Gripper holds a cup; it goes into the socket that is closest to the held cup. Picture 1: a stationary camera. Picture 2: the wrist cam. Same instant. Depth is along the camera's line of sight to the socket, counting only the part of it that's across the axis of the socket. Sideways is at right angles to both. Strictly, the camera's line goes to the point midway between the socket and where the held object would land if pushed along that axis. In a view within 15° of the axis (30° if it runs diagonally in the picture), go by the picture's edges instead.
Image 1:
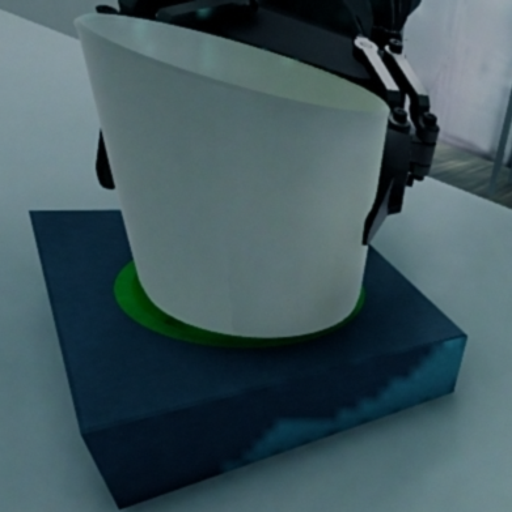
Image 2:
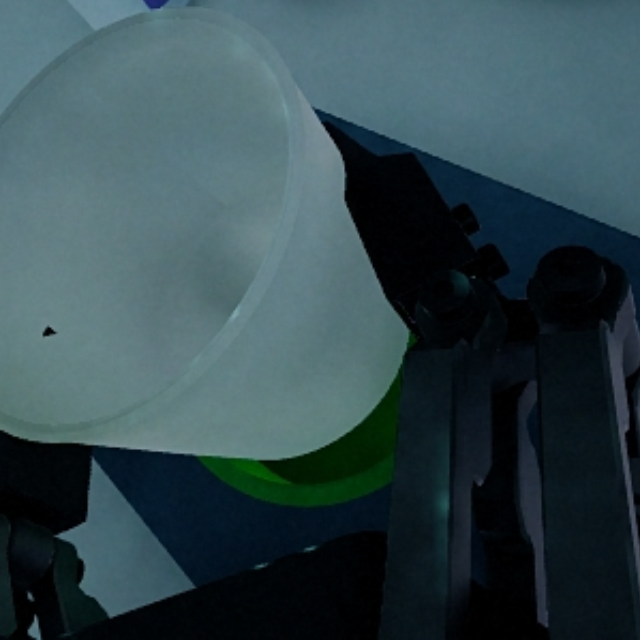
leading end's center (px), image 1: (261, 286)
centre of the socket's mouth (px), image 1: (253, 283)
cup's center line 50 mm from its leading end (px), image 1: (258, 158)
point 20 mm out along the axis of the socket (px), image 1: (248, 238)
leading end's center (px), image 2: (275, 316)
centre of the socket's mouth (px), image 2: (298, 329)
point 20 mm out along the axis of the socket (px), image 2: (269, 306)
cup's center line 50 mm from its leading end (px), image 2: (174, 253)
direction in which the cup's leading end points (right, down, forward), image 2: [0.51, 0.35, 0.79]
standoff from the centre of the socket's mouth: 2.3 mm
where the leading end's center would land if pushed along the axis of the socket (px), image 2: (278, 318)
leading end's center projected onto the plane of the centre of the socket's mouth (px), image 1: (261, 291)
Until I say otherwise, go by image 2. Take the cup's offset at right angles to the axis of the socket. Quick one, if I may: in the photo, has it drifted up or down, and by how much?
Up, 4.3 mm
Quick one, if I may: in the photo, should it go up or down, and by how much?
Down, 4.3 mm
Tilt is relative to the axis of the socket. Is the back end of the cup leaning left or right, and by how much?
Left, 2°
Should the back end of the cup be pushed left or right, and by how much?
Right, 2°
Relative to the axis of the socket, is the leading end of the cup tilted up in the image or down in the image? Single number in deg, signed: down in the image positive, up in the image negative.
-2
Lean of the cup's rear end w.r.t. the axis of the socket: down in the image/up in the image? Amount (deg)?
down, 2 degrees
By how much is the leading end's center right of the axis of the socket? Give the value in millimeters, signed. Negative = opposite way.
-5.8
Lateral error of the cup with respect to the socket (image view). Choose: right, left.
Left
